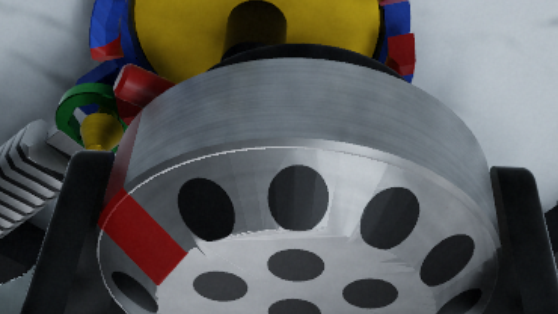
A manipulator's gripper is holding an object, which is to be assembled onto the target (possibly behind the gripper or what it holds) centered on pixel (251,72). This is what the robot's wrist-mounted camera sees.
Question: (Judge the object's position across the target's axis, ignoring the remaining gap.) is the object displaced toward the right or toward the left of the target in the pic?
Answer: toward the right
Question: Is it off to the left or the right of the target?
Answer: right
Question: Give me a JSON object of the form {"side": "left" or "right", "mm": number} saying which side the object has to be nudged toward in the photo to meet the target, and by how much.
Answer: {"side": "left", "mm": 10.1}
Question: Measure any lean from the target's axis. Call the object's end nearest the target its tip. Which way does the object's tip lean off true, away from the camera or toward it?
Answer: Toward
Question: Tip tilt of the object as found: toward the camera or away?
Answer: As found, the tip is tilted 7° toward the camera.
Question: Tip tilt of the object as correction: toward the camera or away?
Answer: As correction, the tip should be tilted 7° away from the camera.
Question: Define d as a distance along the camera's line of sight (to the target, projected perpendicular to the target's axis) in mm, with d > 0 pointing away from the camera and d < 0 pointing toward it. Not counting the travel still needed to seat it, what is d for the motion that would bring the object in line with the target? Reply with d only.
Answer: -8.6
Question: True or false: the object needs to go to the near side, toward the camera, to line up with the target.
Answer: True
